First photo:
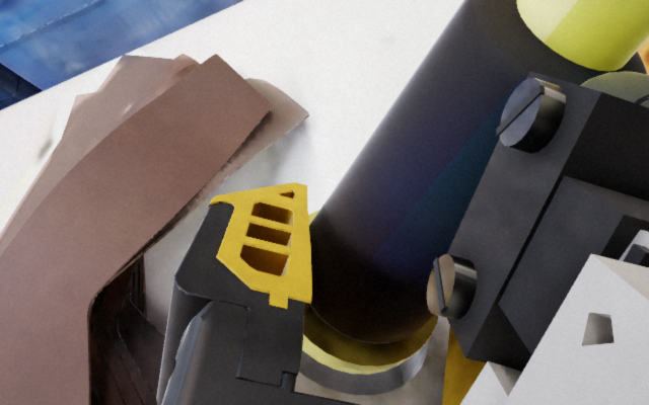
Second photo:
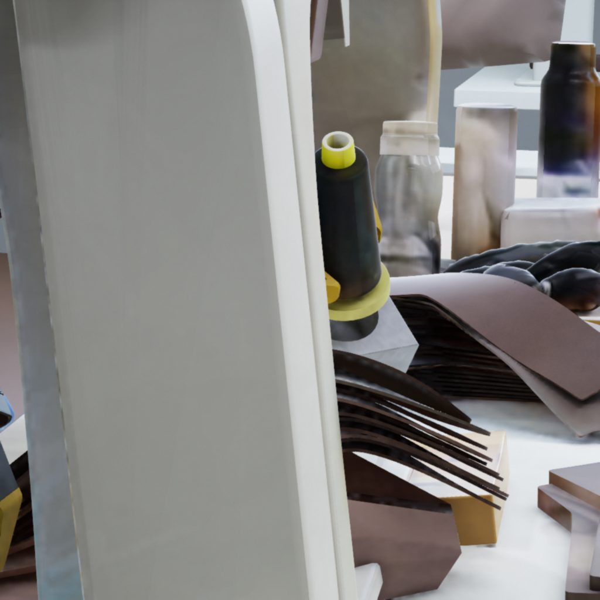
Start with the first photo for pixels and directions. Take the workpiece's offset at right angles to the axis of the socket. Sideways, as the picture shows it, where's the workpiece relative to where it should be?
Too far left
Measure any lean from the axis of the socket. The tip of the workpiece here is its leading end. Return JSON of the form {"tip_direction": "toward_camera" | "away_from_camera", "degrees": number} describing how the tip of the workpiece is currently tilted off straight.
{"tip_direction": "away_from_camera", "degrees": 16}
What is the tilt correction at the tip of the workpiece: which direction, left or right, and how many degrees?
Right, 11°
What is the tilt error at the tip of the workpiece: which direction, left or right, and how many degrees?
Left, 11°
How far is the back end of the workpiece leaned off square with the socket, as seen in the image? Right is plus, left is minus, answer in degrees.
11°
